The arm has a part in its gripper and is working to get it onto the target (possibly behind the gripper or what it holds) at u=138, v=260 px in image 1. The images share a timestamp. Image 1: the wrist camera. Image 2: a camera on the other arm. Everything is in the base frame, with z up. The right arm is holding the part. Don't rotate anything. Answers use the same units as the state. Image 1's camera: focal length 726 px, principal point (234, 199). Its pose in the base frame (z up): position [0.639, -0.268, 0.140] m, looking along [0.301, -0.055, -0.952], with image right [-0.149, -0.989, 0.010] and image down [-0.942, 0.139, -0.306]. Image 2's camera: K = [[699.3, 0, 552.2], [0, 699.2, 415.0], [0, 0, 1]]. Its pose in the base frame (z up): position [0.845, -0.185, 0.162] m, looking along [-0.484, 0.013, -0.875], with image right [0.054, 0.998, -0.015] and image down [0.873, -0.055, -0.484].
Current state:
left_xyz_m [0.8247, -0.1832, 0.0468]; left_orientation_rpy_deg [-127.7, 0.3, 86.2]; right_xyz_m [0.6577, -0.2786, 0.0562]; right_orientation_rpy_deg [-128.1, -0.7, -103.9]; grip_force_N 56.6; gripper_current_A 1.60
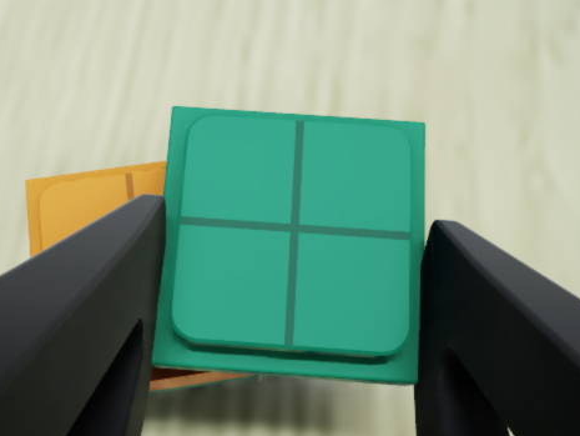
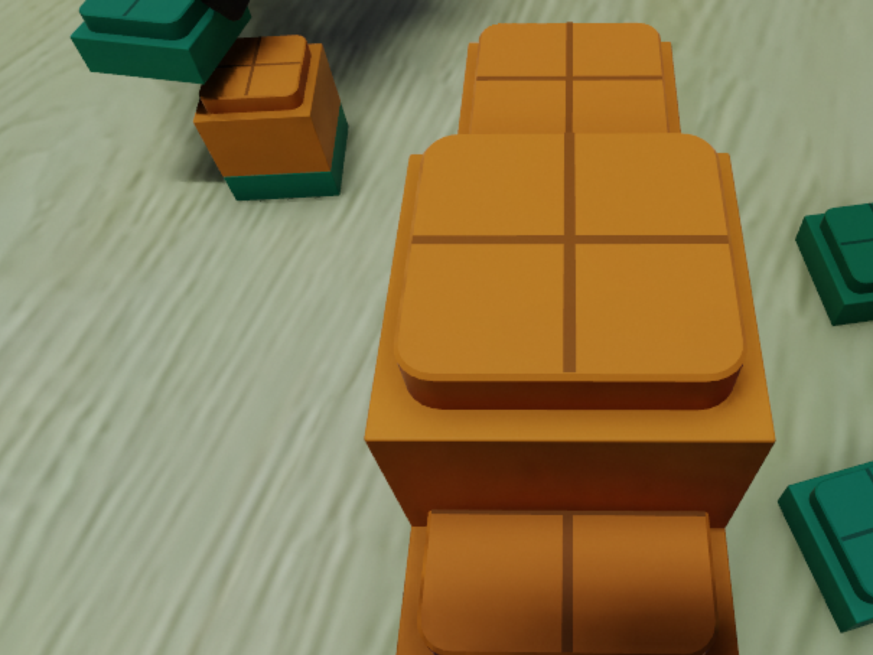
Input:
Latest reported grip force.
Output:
56.6 N
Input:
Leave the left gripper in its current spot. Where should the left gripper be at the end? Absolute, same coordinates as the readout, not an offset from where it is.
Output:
[0.8247, -0.1832, 0.0468]
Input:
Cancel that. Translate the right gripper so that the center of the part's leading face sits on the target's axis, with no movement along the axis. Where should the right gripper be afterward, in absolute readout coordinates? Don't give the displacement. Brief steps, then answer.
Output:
Now at [0.6577, -0.2786, 0.0562]
Move by [0.0031, 0.0198, 0.0000]
x: 0.6577 + 0.0031 = 0.6608
y: -0.2786 + 0.0198 = -0.2588
z: 0.0562 + 0.0000 = 0.0562
Answer: [0.6608, -0.2588, 0.0562]
